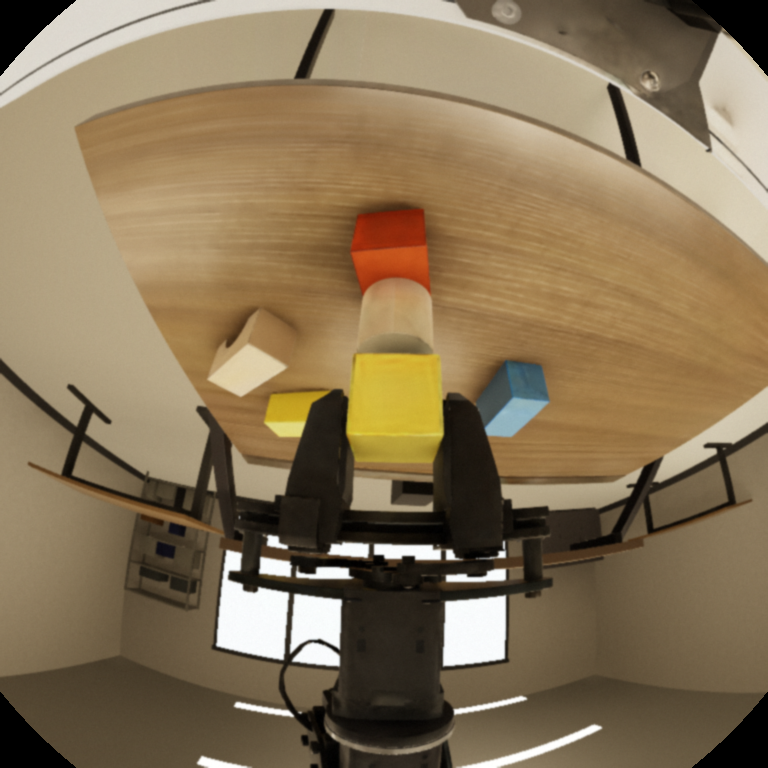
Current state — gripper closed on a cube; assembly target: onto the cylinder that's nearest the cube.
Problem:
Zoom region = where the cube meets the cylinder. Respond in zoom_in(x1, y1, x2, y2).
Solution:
zoom_in(330, 310, 520, 500)
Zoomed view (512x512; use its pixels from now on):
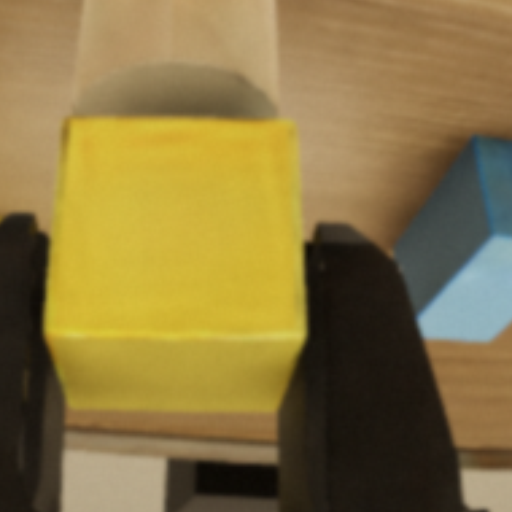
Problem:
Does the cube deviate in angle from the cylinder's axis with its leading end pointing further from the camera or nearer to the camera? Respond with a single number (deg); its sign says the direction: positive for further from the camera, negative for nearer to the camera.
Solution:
-2
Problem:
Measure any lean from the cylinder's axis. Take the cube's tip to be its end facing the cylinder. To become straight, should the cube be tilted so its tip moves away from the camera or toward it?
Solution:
It should be tilted so its tip moves away from the camera.
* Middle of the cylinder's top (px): (175, 130)
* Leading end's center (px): (178, 175)
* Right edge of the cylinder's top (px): (280, 134)
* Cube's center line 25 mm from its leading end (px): (175, 348)
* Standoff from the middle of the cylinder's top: 7.5 mm
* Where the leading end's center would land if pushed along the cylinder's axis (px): (179, 130)
